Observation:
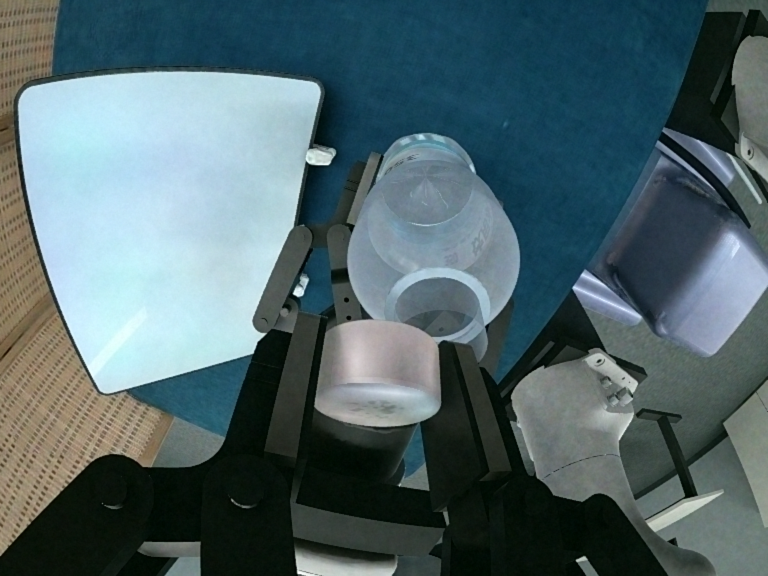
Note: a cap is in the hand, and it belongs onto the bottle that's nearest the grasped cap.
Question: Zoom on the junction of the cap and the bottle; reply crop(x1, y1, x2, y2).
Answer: crop(230, 70, 620, 460)
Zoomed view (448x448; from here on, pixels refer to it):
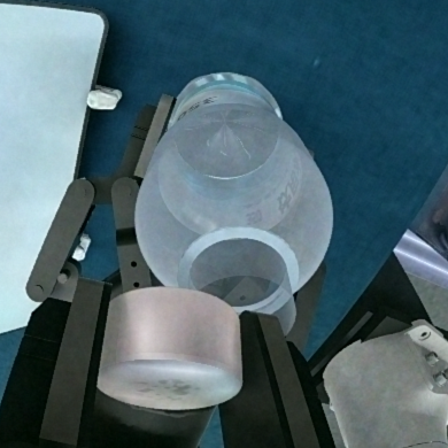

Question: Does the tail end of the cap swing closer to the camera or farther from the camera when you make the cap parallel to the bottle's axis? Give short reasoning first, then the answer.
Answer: Leading end at x=170, y=325
10 mm back along its center line: x=167, y=367
If it were straight, that would be at x=165, y=361
The difference has a component of 7.6 px farther from the camera
At about 3.0 px/mm, that's 7.6 / 3.0 = 2.5 mm
Its tail end leans asin(2.5 / 10) = 14° that way, so its leading end points closer to the camera
Final answer: closer

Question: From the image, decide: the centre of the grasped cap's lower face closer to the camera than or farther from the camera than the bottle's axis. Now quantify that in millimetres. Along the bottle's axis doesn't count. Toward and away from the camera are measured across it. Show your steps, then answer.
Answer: Leading end at x=170, y=325, bottle at x=238, y=279
Gap along the axis ≈ 17.2 mm
Pushed straight on, it lands at x=176, y=275
Its miss has a component of 2.6 px closer to the camera
Scale that way ≈ 3.09 px/mm
Offset = 2.6 / 3.09 = 0.8 mm
Final answer: closer, 0.8 mm

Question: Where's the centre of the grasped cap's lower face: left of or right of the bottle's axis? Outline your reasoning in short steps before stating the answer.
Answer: Leading end at x=170, y=325, bottle at x=238, y=279
Gap along the axis ≈ 17.2 mm
Pushed straight on, it lands at x=176, y=275
Its miss has a component of 61.9 px left
Scale that way ≈ 3.99 px/mm
Offset = 61.9 / 3.99 = 15.5 mm
Final answer: left

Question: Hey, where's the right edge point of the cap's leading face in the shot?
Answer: x=239, y=325

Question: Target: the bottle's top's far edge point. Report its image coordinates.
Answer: x=233, y=323

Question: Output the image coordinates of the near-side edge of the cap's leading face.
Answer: x=166, y=285

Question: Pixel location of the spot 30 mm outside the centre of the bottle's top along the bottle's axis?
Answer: x=243, y=377

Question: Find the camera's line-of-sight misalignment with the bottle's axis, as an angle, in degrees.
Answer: 40 degrees

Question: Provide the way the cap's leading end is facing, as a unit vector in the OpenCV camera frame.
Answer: [0.04, -0.77, 0.64]
